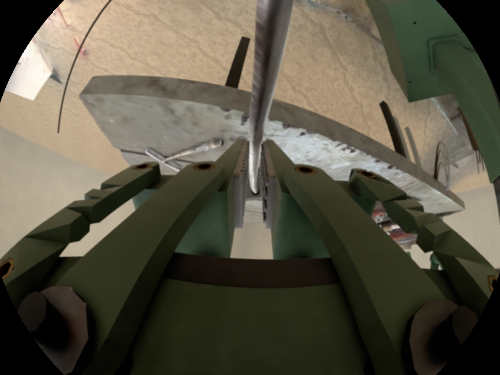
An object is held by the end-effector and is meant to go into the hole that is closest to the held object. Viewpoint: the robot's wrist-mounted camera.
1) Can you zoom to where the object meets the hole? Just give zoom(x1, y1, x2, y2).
zoom(200, 150, 300, 250)
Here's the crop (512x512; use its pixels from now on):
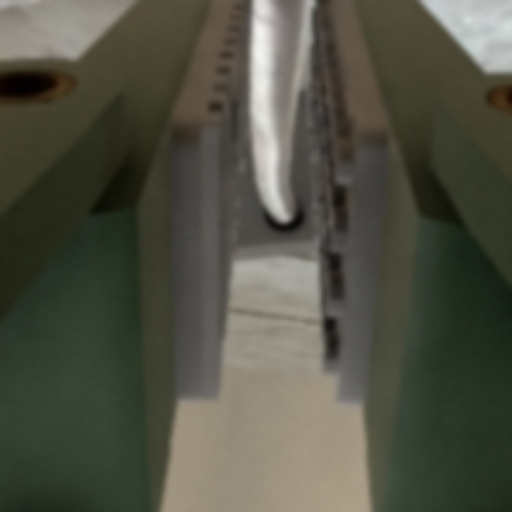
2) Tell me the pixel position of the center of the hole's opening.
x=284, y=213
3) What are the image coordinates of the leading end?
x=283, y=209
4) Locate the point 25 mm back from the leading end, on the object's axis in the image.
x=283, y=199
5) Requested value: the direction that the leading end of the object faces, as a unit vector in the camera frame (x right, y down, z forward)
[0.02, 0.16, 0.99]
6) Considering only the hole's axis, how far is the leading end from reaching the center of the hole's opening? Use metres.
Can't tell exactly at this size: roughly 0.0000 to 0.0170 m. A closer look would settle it.
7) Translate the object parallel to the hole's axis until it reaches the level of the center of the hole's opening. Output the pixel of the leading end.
x=283, y=210
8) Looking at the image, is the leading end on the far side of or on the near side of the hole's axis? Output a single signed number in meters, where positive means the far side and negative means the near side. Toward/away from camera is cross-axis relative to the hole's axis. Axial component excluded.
0.0008
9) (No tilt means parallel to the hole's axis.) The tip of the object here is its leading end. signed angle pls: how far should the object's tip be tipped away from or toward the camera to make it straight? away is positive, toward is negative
-10°
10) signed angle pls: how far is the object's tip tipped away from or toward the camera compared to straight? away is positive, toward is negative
+10°
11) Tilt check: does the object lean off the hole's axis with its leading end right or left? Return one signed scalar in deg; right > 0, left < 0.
0
